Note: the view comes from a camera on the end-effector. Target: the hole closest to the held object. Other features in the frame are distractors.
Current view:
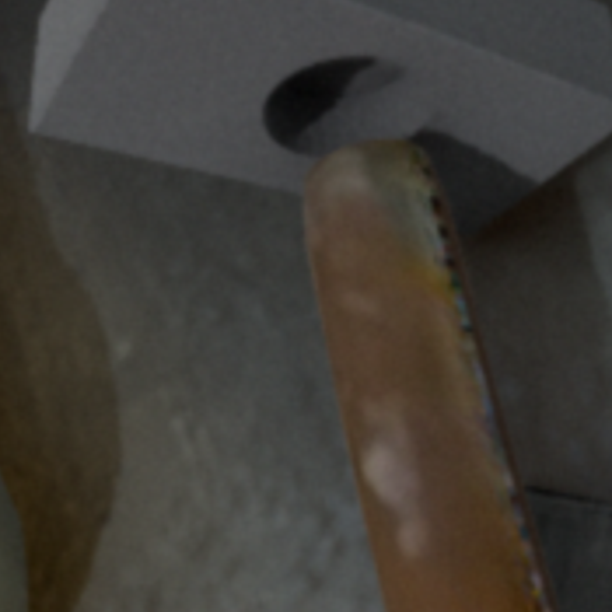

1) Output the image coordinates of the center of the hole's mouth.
(348, 111)
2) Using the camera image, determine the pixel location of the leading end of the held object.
(364, 167)
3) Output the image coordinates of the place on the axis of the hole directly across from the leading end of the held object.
(352, 141)
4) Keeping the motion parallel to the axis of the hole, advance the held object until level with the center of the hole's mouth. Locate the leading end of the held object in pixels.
(361, 138)
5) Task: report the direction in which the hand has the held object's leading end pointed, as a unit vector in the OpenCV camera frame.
[-0.26, -0.90, 0.34]
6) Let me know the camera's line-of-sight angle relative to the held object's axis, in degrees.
59°
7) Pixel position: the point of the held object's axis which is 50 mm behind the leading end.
(425, 411)
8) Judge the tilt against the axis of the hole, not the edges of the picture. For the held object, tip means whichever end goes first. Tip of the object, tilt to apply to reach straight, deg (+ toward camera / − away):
-2°
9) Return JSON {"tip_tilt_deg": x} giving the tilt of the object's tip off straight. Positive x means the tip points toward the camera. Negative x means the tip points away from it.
{"tip_tilt_deg": 2}
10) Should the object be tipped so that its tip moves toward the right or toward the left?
Its tip should move toward the right.
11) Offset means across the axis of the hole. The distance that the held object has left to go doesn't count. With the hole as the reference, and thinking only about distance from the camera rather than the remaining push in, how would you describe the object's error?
Further from the camera than the target
